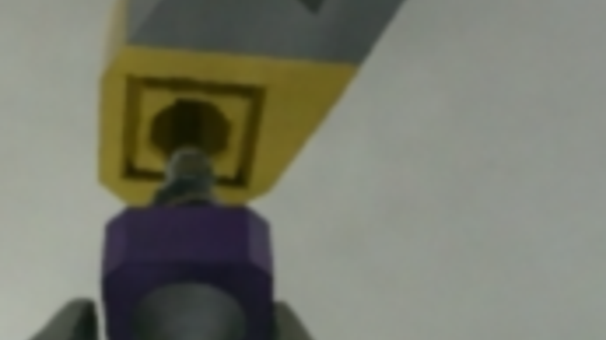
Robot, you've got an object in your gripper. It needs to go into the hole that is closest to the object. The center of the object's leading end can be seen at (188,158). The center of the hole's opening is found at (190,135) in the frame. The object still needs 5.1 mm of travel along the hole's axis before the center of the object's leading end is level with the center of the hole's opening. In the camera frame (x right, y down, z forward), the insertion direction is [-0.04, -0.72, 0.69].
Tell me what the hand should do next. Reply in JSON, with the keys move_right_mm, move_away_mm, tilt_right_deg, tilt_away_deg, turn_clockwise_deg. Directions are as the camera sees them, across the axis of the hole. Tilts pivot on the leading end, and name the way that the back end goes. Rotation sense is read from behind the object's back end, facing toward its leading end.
{"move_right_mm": 0.3, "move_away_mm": -0.2, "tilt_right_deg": 0, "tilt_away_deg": 4, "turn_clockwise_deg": 0}
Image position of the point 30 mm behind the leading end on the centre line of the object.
(188,301)
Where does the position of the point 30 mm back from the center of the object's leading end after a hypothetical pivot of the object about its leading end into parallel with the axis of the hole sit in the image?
(189,311)
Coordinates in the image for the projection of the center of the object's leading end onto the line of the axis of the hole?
(190,157)
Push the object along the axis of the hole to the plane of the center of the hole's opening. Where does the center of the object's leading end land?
(188,136)
